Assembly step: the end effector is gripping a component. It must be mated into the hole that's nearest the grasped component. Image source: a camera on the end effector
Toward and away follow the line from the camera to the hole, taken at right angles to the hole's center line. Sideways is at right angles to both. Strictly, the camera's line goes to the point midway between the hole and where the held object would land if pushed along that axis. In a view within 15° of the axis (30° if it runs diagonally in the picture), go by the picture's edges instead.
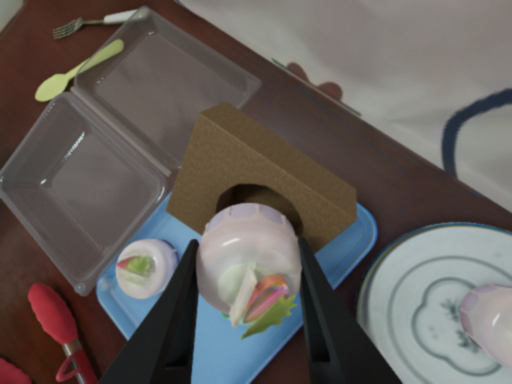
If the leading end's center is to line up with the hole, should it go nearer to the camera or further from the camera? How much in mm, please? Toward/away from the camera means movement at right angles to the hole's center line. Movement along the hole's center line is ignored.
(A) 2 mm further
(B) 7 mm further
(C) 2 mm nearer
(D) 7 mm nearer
D
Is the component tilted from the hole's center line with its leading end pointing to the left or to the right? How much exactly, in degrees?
left, 16 degrees
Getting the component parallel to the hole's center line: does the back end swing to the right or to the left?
left
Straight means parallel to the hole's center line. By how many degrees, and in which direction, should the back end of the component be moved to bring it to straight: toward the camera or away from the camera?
16°, away from the camera
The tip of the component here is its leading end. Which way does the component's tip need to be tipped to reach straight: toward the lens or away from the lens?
Toward the lens, by 16°.
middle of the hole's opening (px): (257, 224)
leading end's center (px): (249, 244)
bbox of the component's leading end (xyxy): [202, 202, 295, 279]
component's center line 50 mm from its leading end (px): (248, 303)
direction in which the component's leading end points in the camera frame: [-0.02, -0.40, 0.92]
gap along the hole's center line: 14 mm
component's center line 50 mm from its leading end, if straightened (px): (216, 307)
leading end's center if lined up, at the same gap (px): (250, 236)
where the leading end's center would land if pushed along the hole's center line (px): (256, 231)
